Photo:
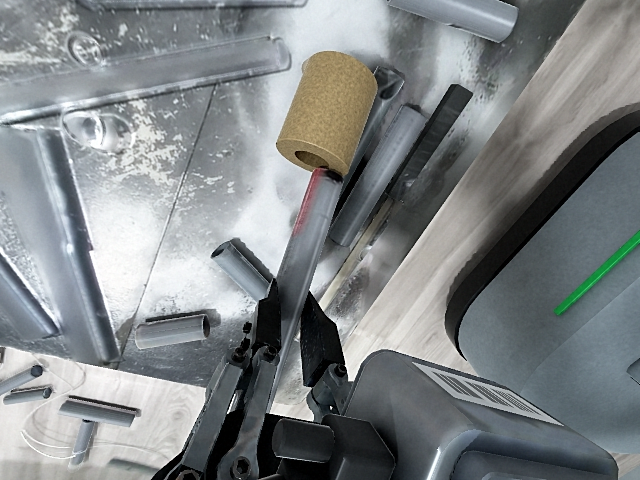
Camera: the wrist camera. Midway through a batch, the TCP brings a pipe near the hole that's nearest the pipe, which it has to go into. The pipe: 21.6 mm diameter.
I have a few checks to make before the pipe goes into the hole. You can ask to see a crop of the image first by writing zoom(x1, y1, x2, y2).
zoom(260, 140, 410, 290)
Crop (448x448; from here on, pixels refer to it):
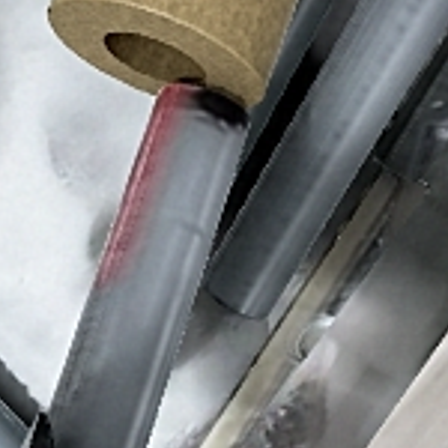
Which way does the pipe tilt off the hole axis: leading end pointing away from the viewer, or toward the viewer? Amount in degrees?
Away, 6 degrees
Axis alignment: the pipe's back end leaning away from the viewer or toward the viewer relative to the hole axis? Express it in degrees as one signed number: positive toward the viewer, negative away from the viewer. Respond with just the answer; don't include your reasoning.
6
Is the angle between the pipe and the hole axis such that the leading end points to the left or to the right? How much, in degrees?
Left, 1 degree
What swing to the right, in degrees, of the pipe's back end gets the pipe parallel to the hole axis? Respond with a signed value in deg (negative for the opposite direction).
-1
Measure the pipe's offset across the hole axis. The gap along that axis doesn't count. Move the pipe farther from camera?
No
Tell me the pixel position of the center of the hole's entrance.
[154, 60]
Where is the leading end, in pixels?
[204, 109]
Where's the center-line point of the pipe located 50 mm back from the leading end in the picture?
[133, 321]
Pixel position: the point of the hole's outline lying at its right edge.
[206, 80]
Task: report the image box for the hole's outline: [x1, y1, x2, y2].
[103, 31, 206, 85]
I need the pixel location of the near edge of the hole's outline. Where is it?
[159, 40]
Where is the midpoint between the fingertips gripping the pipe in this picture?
[86, 436]
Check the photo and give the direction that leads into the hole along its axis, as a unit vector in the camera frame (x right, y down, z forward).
[0.34, -0.94, 0.10]
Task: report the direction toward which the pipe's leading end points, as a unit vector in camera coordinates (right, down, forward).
[0.30, -0.93, 0.19]
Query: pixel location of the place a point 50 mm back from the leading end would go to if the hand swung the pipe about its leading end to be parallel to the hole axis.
[126, 321]
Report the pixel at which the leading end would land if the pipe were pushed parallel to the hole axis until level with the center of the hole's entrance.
[209, 95]
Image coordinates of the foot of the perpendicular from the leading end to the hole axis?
[149, 74]
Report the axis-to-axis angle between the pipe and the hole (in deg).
6 degrees
